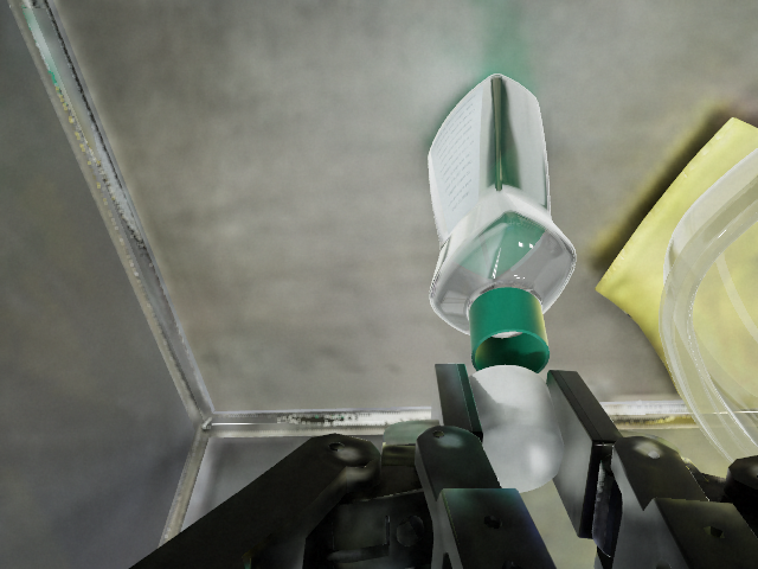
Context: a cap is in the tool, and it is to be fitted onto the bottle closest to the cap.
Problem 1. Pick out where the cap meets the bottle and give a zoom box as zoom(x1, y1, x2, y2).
zoom(350, 240, 620, 510)
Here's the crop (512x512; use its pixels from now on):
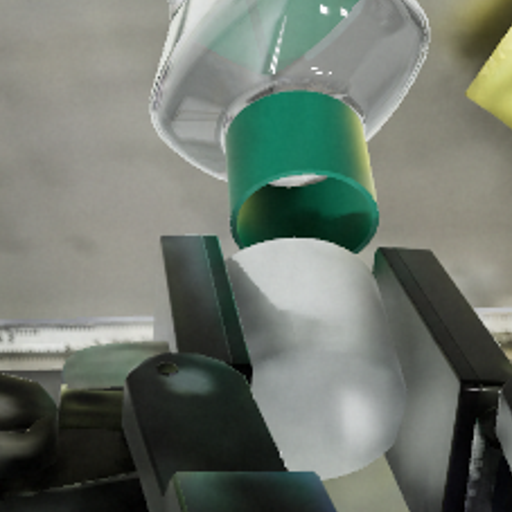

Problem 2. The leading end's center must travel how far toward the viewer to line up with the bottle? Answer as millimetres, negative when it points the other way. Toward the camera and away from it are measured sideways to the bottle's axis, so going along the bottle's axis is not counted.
-3.4

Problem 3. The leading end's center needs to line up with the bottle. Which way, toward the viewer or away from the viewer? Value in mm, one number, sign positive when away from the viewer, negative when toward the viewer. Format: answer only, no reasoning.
3.4

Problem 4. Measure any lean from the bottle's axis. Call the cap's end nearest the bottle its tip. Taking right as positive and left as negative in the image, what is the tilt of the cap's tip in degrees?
-4°

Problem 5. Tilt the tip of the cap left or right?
Right

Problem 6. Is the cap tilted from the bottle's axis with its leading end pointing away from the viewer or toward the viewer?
away

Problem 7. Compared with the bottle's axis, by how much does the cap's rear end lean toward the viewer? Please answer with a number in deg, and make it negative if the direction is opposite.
5

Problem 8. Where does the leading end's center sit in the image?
(287, 305)

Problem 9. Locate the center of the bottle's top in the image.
(304, 222)

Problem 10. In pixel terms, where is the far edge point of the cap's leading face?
(295, 367)

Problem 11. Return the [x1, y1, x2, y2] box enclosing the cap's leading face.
[196, 237, 379, 368]

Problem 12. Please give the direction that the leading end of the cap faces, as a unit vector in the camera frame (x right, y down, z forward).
[0.00, -0.57, 0.82]
